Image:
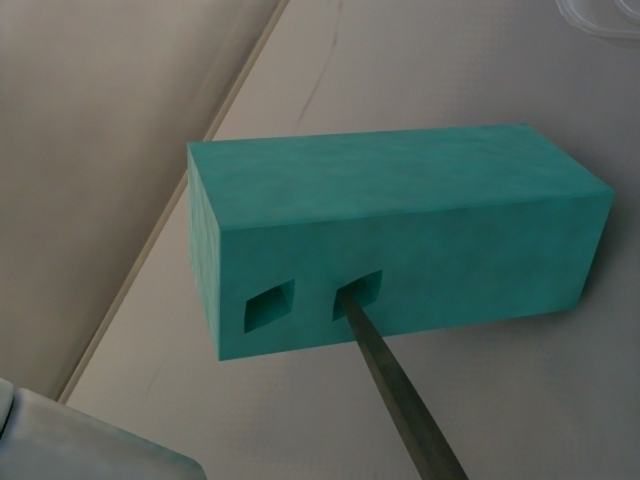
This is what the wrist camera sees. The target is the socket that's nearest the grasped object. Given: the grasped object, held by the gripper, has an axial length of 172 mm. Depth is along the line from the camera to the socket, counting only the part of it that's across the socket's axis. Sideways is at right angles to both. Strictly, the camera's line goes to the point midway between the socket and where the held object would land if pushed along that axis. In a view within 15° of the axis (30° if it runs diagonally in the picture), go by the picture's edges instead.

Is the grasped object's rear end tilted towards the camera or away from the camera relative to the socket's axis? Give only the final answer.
away
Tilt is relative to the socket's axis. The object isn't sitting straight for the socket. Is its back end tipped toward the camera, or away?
Away
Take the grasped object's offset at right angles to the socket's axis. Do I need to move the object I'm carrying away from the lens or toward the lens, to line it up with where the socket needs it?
I need to move it away from the lens.
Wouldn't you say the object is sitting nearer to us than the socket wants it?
Yes
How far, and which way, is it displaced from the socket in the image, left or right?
2.2 mm left
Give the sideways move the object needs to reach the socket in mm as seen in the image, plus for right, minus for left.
+2.2 mm
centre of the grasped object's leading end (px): [342, 292]
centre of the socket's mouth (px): [357, 295]
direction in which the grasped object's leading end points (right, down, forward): [-0.33, -0.59, 0.74]
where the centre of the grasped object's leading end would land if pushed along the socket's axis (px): [340, 289]
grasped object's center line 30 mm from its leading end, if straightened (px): [406, 407]
